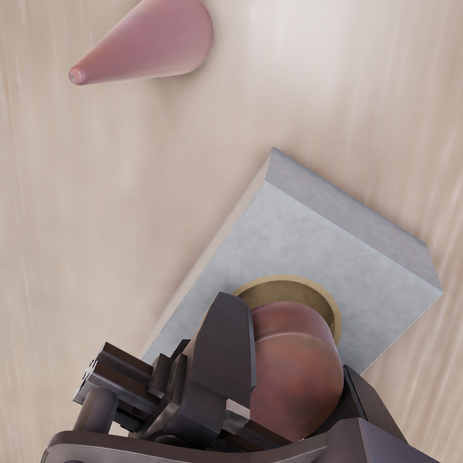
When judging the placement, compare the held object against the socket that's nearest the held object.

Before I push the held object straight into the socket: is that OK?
No. Swing the held object's back end 8.4° left and 6.4° away from the camera, pivoting on its leading end. Then push it straight in.
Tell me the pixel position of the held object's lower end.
x=272, y=357
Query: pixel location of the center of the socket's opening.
x=274, y=333
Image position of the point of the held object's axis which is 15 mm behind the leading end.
x=276, y=388
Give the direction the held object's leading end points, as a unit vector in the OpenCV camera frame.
[-0.01, -0.36, 0.93]
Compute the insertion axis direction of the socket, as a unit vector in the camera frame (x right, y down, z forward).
[0.15, -0.44, 0.88]
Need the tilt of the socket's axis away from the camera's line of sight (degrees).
37.4°
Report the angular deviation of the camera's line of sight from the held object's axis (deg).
34.5°
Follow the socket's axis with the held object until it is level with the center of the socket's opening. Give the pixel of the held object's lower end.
x=275, y=334
